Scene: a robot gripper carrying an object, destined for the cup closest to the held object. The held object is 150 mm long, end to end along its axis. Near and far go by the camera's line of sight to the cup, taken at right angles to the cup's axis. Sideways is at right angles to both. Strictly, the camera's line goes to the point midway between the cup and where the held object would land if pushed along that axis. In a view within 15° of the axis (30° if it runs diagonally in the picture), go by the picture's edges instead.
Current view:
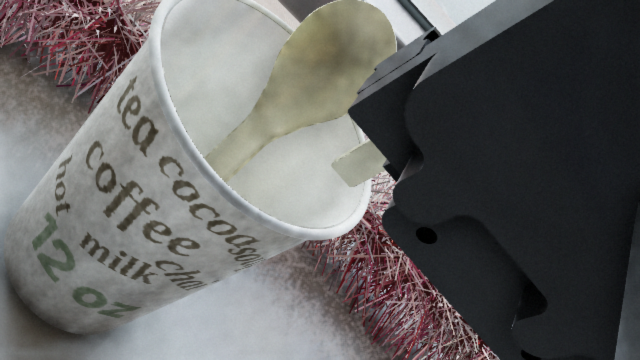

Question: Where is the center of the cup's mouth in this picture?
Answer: [271, 104]
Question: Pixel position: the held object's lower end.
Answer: [342, 173]
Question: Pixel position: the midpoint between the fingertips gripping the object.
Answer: [629, 1]
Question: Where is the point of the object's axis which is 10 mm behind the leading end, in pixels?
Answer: [366, 160]
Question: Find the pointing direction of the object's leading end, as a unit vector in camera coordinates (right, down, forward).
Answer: [-0.64, 0.36, 0.68]
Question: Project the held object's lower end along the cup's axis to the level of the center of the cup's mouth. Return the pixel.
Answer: [319, 189]
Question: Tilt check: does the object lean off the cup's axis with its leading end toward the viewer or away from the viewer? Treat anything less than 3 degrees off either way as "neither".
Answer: away
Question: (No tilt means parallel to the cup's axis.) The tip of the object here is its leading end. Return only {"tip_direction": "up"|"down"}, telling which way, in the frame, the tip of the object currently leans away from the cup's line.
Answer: {"tip_direction": "up"}
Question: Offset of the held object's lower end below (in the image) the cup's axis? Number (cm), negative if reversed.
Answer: +2.89
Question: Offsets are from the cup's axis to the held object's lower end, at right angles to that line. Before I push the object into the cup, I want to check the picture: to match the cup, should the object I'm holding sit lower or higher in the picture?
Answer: higher
